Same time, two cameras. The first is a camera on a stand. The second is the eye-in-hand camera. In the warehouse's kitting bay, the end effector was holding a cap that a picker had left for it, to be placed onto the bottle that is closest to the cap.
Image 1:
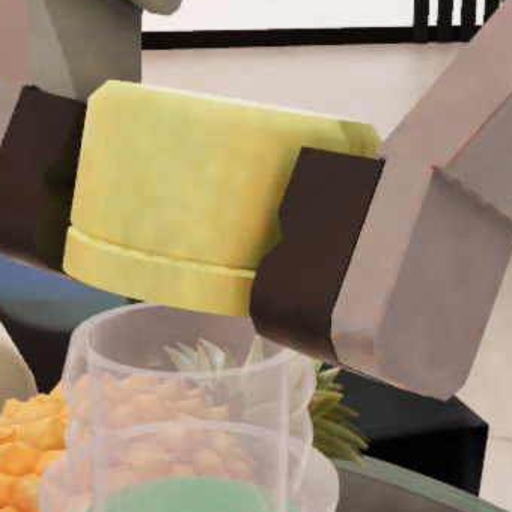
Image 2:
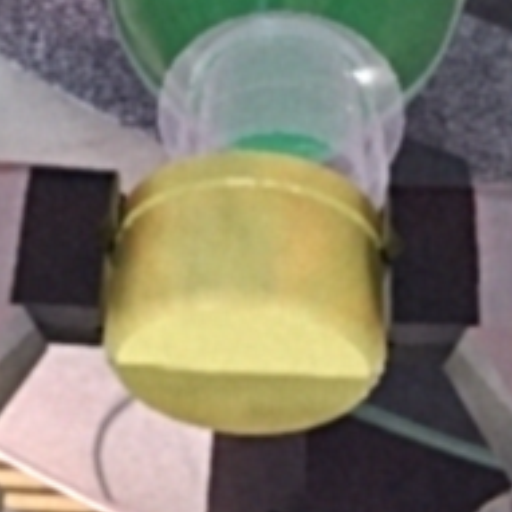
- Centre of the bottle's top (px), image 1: (190, 335)
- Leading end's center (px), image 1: (213, 285)
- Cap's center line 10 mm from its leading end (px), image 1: (227, 191)
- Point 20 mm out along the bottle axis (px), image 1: (189, 151)
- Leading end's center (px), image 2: (250, 237)
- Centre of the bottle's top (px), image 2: (278, 203)
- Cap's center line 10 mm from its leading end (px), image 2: (246, 307)
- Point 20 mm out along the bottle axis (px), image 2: (275, 319)
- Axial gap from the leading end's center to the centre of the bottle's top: 6.2 mm
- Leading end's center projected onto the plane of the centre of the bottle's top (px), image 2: (252, 204)
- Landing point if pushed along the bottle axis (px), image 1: (213, 341)
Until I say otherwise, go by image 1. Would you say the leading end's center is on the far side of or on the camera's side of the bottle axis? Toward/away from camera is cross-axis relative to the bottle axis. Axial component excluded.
Camera's side
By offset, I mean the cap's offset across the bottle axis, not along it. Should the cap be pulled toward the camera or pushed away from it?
pushed
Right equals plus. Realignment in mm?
-2.4 mm
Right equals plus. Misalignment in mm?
2.4 mm
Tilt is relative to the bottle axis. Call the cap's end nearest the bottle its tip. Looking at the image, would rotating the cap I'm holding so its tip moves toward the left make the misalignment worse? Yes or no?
Yes
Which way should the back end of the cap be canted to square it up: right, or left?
It should be canted left.
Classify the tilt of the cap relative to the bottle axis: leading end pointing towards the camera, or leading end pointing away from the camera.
Towards
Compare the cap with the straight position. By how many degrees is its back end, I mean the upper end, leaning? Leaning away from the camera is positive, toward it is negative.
+8°
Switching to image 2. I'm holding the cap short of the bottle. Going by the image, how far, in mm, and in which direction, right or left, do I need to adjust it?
3.1 mm, right
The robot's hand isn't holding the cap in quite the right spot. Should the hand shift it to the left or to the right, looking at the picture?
It should shift it to the right.
